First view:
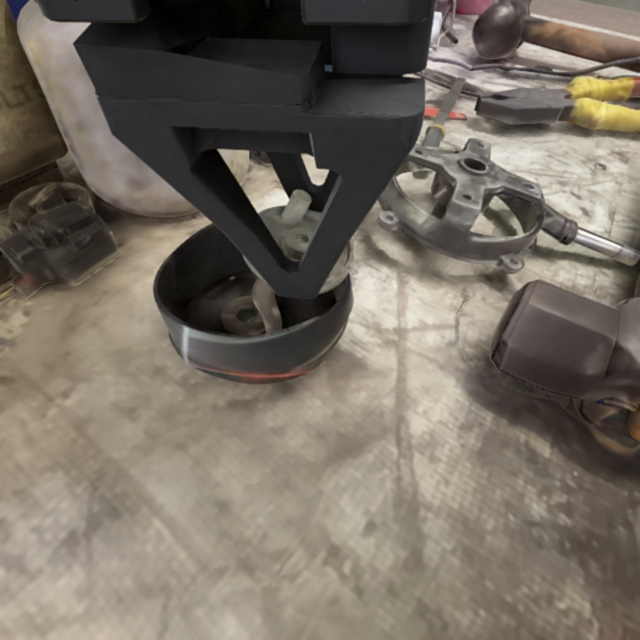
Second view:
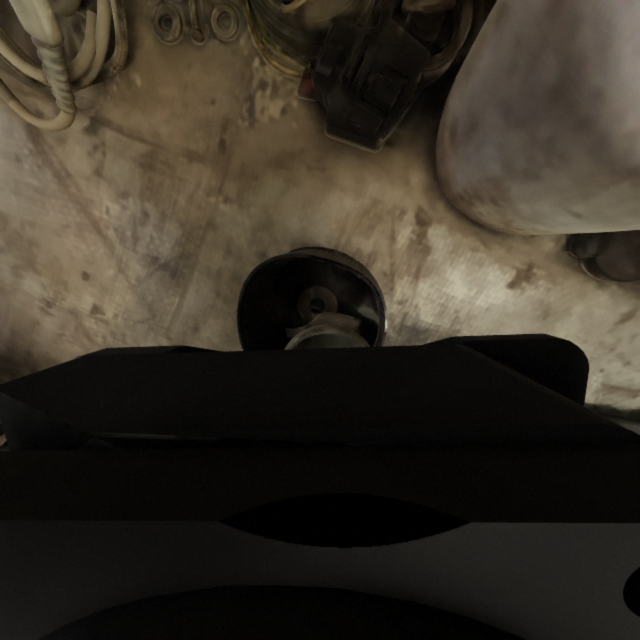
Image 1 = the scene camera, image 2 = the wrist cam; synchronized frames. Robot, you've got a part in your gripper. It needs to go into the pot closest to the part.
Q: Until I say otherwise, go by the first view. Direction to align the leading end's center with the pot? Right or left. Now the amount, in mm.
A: left, 17.6 mm

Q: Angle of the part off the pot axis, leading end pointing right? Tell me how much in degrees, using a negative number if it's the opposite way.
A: -9

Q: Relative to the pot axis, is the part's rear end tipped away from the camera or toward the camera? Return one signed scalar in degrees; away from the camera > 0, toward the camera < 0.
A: -4

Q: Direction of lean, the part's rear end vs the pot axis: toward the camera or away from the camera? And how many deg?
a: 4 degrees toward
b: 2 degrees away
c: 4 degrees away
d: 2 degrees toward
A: a

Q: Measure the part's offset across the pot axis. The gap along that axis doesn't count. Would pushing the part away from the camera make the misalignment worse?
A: Yes
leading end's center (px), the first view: x=298, y=253
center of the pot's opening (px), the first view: x=254, y=271
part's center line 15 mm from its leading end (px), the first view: x=304, y=223
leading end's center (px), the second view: x=327, y=366
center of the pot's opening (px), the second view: x=307, y=332
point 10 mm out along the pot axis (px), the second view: x=305, y=338
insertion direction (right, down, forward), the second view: [0.04, -0.24, 0.97]
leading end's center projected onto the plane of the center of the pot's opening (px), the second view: x=327, y=362
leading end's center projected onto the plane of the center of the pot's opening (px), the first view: x=298, y=262
